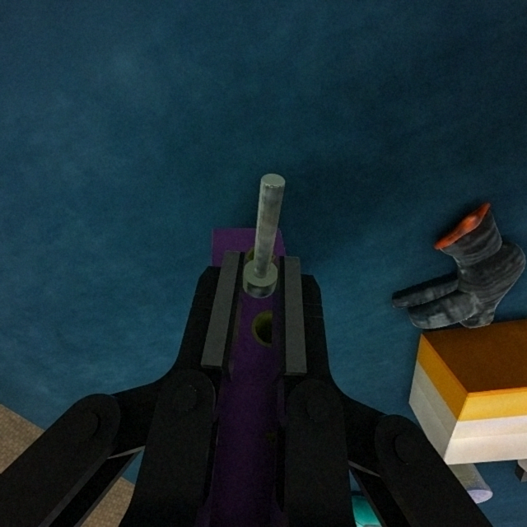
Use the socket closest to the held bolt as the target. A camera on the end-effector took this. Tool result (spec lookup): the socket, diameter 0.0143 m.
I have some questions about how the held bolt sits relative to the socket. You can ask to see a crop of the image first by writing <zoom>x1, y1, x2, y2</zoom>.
<zoom>140, 180, 370, 410</zoom>
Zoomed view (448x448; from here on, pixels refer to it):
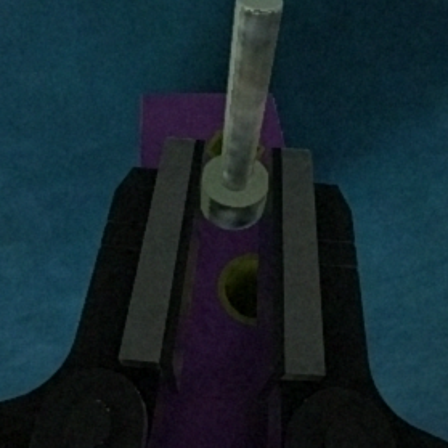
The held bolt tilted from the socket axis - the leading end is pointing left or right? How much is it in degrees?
0°
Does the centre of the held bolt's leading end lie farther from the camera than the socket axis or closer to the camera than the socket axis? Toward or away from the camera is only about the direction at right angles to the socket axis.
Farther
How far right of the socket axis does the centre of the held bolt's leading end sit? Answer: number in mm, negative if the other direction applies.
-8
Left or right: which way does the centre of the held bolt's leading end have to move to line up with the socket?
Right
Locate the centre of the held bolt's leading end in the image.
(232, 203)
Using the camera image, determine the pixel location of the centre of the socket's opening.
(255, 287)
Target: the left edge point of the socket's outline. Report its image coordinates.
(225, 281)
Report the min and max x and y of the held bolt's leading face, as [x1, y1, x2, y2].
[200, 178, 263, 231]
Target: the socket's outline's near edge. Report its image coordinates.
(250, 317)
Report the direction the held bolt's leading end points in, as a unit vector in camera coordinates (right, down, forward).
[-0.09, 0.64, 0.76]
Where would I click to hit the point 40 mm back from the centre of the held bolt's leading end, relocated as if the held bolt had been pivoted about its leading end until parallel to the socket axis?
(259, 12)
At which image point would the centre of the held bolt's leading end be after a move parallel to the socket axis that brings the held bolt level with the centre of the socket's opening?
(221, 276)
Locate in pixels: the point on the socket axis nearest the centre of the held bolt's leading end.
(275, 217)
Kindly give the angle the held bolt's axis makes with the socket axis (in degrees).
0°
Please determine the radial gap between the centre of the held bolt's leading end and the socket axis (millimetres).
8 mm
